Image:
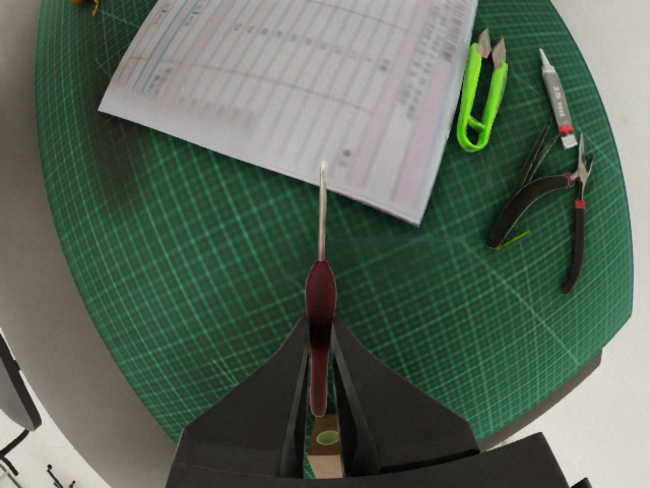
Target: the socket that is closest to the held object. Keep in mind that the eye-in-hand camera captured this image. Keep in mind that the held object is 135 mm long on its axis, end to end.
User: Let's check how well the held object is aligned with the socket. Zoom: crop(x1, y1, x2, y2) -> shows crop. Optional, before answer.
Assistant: crop(270, 360, 380, 470)
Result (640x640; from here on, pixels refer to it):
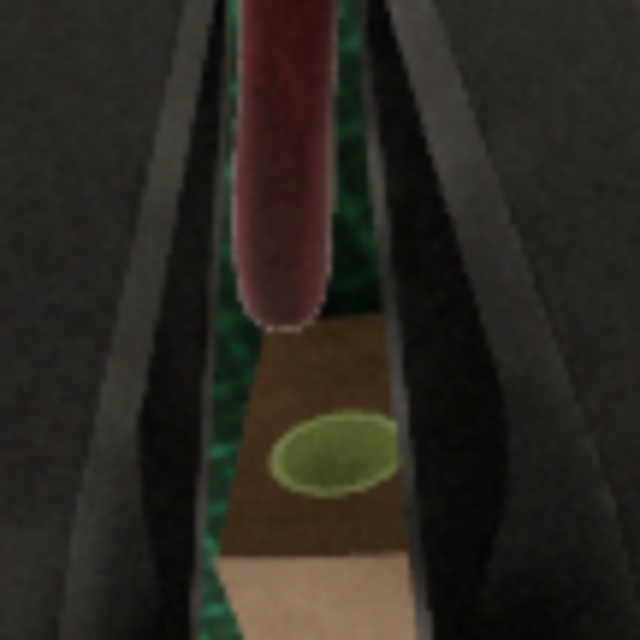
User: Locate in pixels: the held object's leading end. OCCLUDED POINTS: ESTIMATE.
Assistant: (282, 315)
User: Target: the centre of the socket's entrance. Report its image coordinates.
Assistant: (339, 453)
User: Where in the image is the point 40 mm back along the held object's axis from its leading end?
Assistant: (286, 68)
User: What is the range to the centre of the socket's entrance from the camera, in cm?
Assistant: 18.0 cm
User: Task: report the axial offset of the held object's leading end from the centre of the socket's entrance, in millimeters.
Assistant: 17.5 mm
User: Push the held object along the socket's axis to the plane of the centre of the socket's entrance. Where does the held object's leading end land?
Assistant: (316, 428)
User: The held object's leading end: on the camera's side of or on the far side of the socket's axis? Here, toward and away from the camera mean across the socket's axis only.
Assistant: far side
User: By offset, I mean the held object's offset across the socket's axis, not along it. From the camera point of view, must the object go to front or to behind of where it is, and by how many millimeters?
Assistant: To front, 4.4 mm
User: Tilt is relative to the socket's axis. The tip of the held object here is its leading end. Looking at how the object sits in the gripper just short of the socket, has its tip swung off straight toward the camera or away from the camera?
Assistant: Its tip has swung 18° away from the camera.
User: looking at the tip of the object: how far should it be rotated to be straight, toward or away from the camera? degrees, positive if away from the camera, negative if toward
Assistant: -18°
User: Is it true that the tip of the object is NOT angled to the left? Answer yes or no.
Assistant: no
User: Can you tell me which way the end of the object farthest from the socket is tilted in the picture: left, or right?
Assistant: Right
